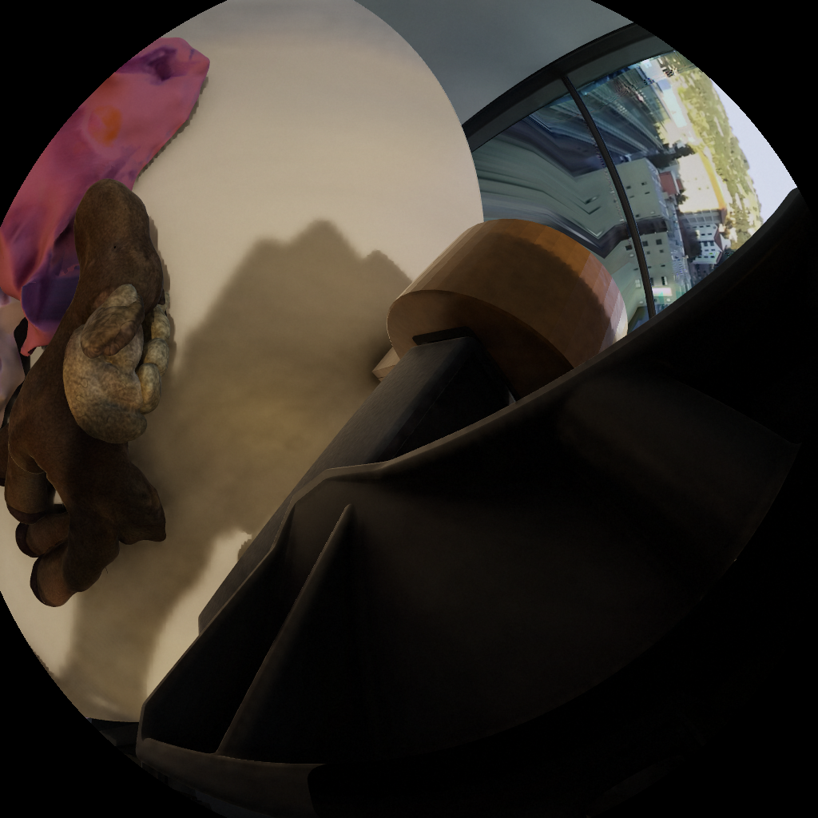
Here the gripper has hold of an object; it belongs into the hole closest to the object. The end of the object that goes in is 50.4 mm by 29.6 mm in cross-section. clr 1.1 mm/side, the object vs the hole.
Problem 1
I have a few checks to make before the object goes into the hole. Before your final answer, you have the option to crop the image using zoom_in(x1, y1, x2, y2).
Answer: zoom_in(390, 240, 660, 510)
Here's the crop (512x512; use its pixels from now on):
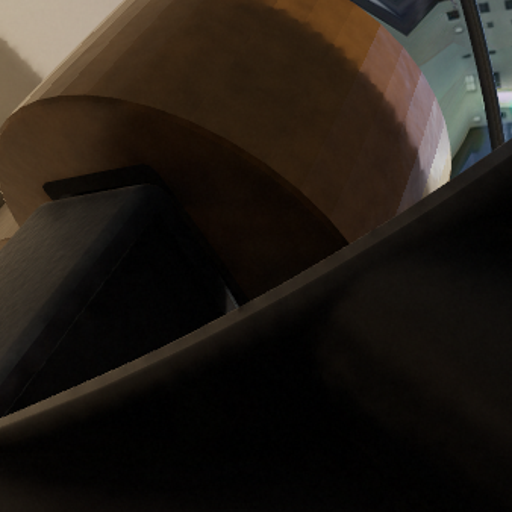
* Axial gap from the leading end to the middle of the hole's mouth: 6.8 mm
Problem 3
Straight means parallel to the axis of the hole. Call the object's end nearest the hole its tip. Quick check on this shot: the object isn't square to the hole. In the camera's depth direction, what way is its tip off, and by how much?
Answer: Away from the camera, 5°
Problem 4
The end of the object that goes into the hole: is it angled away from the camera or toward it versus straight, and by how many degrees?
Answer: Away from the camera, 5°
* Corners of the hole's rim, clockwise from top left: (55, 196), (153, 181), (283, 362), (183, 343)
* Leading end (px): (170, 283)
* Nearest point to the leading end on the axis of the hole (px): (156, 303)
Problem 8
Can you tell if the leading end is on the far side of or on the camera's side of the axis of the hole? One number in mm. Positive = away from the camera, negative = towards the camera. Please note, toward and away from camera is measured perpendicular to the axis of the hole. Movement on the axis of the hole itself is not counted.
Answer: -12.1
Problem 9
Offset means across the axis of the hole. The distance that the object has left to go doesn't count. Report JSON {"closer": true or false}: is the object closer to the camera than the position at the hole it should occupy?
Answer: {"closer": true}
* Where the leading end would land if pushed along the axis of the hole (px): (187, 256)
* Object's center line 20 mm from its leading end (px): (114, 365)
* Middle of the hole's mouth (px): (172, 278)
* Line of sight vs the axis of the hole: 64°
